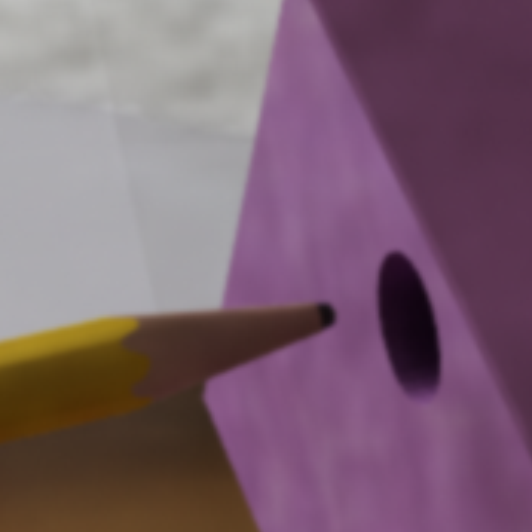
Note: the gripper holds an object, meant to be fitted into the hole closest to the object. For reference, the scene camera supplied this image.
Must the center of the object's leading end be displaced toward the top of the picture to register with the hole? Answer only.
No

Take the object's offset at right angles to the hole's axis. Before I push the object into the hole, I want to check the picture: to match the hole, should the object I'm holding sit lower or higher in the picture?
lower

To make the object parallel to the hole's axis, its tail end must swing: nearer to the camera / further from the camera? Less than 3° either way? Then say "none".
none
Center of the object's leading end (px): (336, 313)
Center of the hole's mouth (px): (408, 329)
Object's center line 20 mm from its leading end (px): (84, 373)
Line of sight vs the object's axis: 72°
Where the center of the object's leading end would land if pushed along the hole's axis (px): (403, 298)
